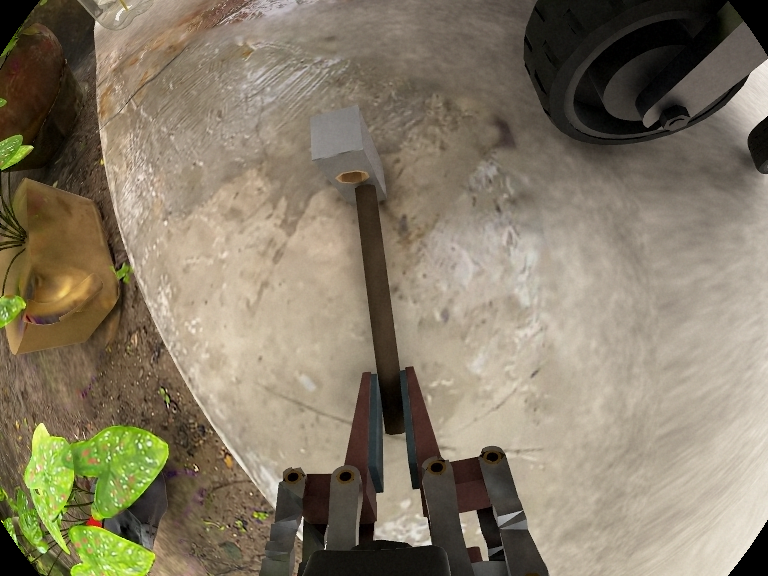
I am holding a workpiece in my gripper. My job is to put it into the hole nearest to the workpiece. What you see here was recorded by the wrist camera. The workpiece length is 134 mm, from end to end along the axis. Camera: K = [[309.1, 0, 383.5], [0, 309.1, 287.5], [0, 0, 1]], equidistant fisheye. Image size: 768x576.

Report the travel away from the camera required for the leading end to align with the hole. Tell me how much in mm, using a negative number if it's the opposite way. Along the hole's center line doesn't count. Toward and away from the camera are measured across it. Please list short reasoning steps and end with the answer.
Leading end at (365, 188), hole at (352, 177)
Gap along the axis ≈ 3.1 mm
Pushed straight in, it lands at (364, 183)
Its miss has a component of 7.0 px farther from the camera
Scale that way ≈ 0.77 px/mm
Offset = 7.0 / 0.77 = 9.1 mm
So: -9.1
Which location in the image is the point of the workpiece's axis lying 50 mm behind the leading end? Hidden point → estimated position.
(376, 276)
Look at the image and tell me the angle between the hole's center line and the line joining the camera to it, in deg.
64°
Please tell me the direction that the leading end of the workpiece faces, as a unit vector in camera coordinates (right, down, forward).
[-0.13, -0.99, 0.09]
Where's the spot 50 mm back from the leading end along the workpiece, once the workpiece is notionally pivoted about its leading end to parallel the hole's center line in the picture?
(376, 276)
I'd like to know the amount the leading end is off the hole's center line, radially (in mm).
11.0 mm
